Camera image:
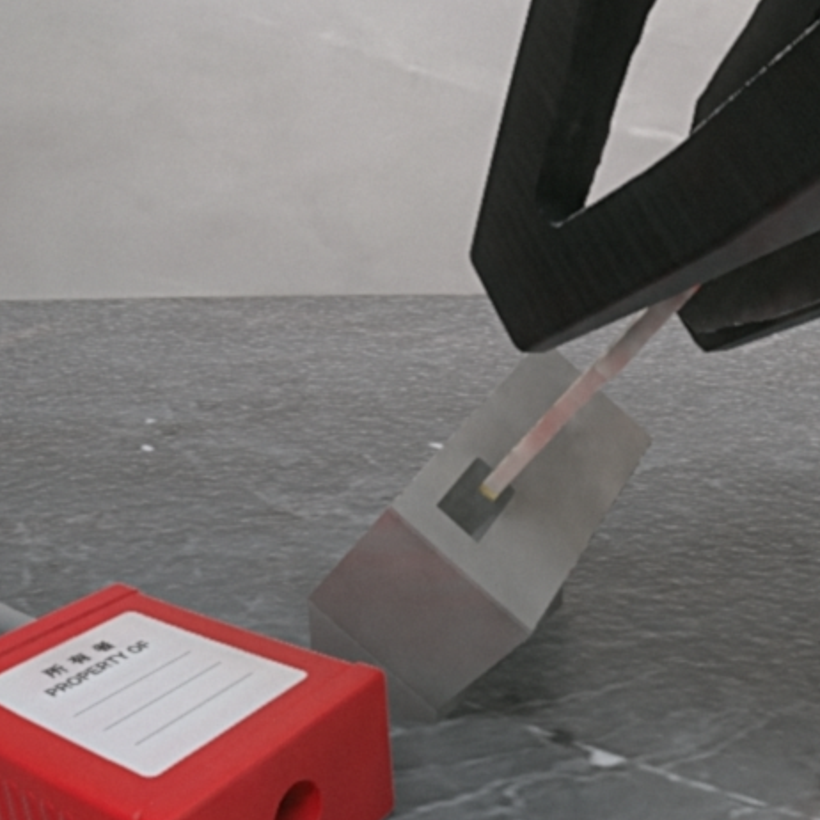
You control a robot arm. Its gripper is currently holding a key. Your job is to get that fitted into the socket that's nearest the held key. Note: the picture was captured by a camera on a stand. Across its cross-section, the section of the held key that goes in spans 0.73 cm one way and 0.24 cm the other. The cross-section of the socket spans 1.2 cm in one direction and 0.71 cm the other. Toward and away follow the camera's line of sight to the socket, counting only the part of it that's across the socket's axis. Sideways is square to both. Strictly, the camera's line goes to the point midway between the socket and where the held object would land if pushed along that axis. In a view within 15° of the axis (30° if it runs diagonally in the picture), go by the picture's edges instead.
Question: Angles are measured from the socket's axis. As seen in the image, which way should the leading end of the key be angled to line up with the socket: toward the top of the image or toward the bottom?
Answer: top
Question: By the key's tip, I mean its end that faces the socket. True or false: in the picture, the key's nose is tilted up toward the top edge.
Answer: False
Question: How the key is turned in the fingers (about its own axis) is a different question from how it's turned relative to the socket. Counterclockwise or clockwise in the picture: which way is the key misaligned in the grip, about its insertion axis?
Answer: counterclockwise
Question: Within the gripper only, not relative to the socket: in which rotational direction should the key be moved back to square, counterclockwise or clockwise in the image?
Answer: Clockwise
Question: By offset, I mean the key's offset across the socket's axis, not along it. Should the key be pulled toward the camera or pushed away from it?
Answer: pulled
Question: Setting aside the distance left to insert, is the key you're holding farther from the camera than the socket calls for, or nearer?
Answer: Farther
